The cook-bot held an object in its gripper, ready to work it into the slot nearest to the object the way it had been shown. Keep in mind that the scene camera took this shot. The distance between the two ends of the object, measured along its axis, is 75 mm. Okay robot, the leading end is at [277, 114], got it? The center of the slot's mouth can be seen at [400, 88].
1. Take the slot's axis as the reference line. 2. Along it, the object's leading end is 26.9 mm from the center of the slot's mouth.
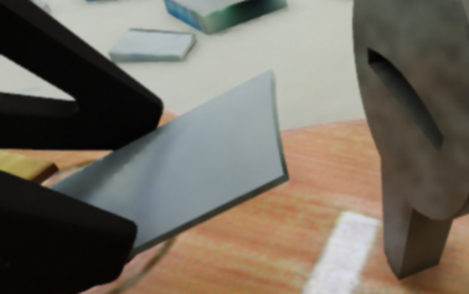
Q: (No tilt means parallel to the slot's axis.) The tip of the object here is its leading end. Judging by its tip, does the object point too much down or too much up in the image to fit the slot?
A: up

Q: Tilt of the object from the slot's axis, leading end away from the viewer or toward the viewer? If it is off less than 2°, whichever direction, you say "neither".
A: Toward

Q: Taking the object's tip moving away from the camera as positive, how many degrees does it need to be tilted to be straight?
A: 23°
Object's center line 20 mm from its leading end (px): [192, 158]
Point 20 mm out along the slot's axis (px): [311, 107]
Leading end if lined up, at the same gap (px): [277, 114]
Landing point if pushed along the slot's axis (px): [399, 88]
